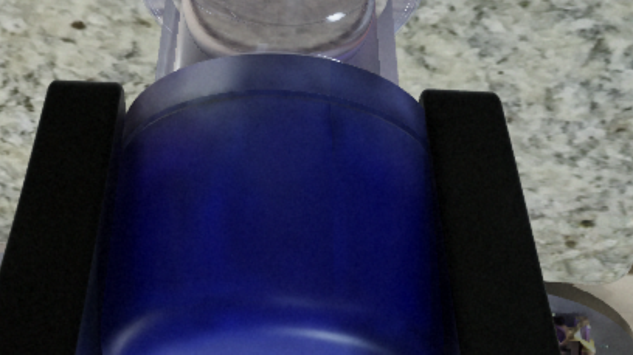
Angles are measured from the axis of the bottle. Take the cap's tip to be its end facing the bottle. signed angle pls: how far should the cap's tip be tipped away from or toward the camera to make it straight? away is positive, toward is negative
+4°
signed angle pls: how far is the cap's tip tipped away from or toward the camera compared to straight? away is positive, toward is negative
-4°
